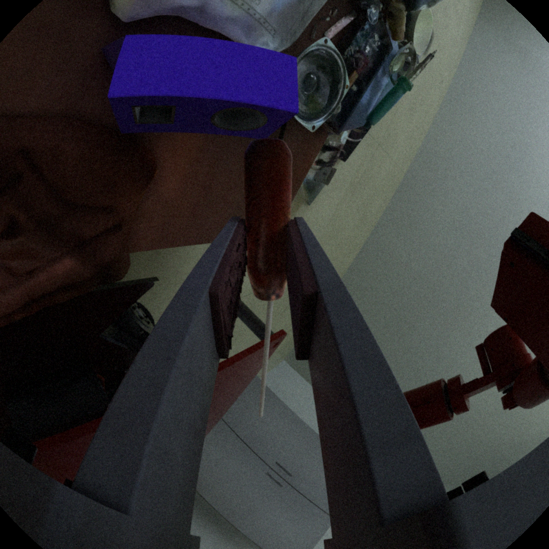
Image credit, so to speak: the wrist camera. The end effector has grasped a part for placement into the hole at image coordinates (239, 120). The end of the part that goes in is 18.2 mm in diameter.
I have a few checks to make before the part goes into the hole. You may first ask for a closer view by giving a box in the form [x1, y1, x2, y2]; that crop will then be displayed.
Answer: [110, 0, 450, 340]
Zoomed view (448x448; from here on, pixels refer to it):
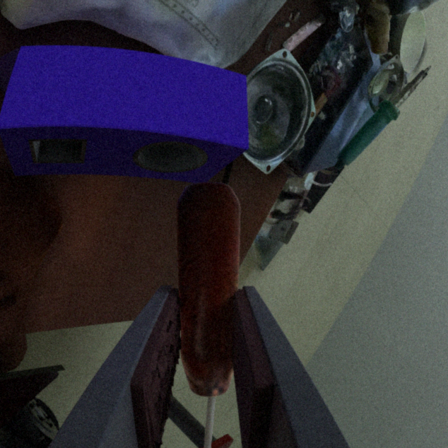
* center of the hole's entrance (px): (170, 158)
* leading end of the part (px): (208, 184)
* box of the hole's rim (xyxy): [138, 144, 202, 170]
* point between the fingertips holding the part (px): (207, 318)
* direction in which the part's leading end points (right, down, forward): [0.02, -0.93, -0.36]
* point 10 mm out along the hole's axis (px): (169, 184)
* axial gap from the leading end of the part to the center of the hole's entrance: 16 mm
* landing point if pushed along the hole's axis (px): (208, 138)
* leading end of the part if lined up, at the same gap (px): (168, 200)

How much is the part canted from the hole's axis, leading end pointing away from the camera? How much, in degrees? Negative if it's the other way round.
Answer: -12

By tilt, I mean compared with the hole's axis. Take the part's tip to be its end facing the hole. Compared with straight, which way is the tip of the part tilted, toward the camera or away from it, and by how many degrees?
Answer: Toward the camera, 12°

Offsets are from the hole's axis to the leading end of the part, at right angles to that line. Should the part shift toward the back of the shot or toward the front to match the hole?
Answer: Toward the back

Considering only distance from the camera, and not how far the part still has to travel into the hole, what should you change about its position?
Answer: Move it farther from the camera
